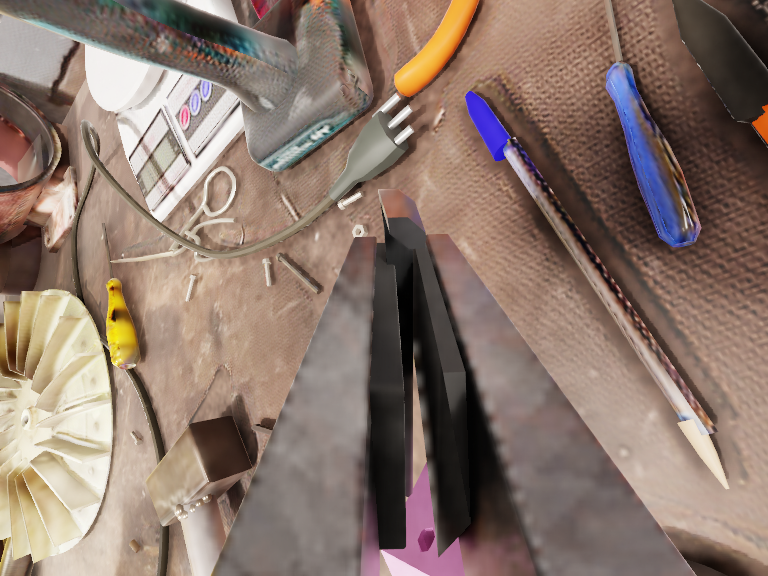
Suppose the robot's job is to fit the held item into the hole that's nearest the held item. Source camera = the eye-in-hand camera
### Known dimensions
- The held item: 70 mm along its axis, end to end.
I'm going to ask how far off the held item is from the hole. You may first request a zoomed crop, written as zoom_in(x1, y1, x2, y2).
zoom_in(280, 336, 520, 576)
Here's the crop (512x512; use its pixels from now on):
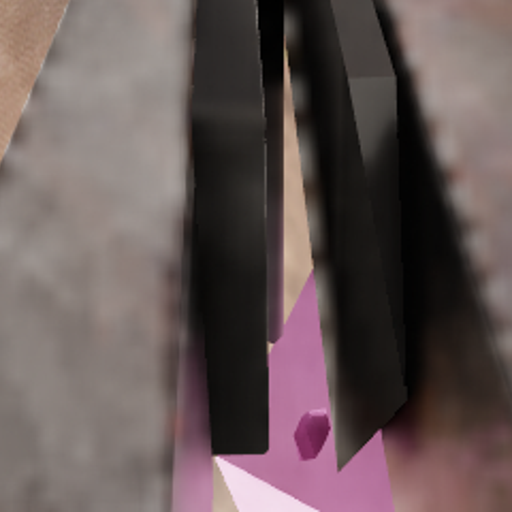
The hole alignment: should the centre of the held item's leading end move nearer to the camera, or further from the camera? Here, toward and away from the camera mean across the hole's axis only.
nearer
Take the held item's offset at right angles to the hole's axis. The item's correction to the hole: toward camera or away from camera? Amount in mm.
Toward camera, 0.7 mm.
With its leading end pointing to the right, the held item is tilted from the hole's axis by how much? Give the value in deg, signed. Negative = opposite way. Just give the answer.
-9.7
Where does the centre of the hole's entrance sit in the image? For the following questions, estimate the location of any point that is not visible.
(311, 433)
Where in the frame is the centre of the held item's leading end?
(277, 337)
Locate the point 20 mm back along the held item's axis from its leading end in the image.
(270, 203)
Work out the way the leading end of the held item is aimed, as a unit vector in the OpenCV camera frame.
[0.06, 0.88, 0.47]
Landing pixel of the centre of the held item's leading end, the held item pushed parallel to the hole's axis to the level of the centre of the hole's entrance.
(307, 428)
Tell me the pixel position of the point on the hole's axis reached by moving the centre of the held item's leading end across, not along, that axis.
(280, 342)
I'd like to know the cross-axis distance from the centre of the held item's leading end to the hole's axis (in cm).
0.07
